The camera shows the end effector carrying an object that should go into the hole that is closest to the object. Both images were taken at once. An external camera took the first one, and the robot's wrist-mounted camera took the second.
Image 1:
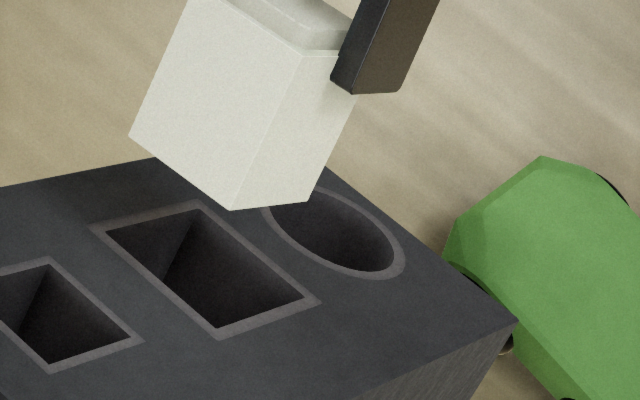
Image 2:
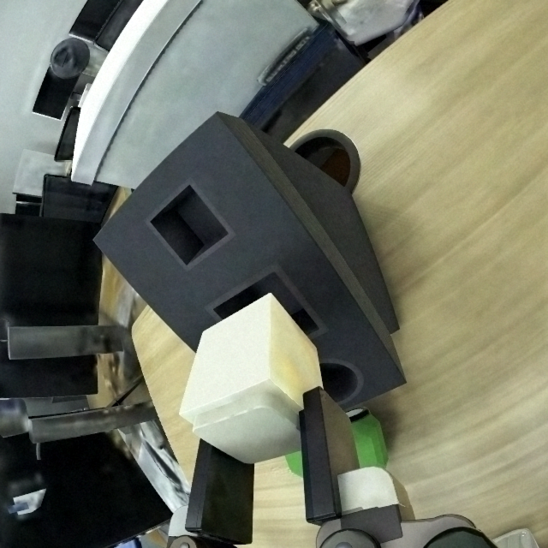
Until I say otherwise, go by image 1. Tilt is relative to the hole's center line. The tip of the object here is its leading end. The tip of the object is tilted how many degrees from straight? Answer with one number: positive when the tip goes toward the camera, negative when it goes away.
+6°
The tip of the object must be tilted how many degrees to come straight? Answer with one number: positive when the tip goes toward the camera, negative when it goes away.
-6°
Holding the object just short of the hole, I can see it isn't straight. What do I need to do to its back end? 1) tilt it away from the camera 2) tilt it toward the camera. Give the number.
2
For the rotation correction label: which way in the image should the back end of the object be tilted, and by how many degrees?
Right, 2°
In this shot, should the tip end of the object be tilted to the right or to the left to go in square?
It should be tilted to the left.
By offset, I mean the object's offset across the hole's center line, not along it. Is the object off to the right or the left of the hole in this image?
The left
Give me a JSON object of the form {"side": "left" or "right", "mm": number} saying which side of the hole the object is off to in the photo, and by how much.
{"side": "left", "mm": 7.6}
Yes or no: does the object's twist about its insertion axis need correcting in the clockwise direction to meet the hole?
No
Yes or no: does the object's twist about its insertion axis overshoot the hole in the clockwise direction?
Yes
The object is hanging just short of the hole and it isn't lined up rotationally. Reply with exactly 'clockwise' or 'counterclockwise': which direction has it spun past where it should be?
clockwise
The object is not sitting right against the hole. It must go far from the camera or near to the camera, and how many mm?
Far from the camera, by 2.7 mm.
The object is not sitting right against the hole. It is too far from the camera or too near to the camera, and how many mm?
Too near to the camera, by 2.7 mm.
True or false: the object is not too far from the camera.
True
